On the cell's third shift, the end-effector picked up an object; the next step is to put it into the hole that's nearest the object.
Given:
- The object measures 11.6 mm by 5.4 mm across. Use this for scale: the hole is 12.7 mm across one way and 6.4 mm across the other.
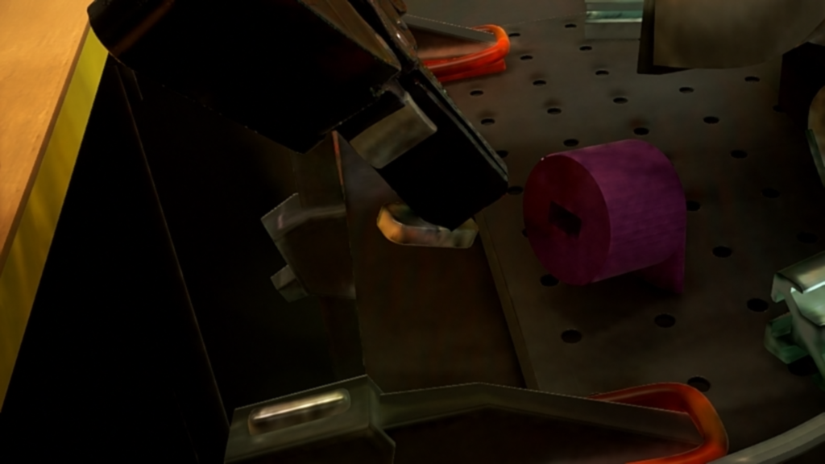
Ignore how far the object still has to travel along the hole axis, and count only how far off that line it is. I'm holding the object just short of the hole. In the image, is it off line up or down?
up
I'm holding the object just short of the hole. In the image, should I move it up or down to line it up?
down
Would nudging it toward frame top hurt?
Yes
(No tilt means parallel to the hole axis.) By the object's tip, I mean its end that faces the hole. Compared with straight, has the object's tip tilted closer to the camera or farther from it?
Farther from the camera.
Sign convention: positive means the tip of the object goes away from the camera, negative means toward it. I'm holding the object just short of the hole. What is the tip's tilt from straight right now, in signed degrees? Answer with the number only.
4
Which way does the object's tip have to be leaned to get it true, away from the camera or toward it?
Toward
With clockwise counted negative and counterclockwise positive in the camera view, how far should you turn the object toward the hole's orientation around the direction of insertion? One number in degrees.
+8°
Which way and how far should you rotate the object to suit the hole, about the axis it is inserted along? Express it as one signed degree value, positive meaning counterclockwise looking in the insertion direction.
+8°
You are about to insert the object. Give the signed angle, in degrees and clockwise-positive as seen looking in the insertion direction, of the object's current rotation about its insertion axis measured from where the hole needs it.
+8°
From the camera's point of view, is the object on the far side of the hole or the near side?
The far side
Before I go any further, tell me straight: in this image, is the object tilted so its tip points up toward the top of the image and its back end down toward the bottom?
No
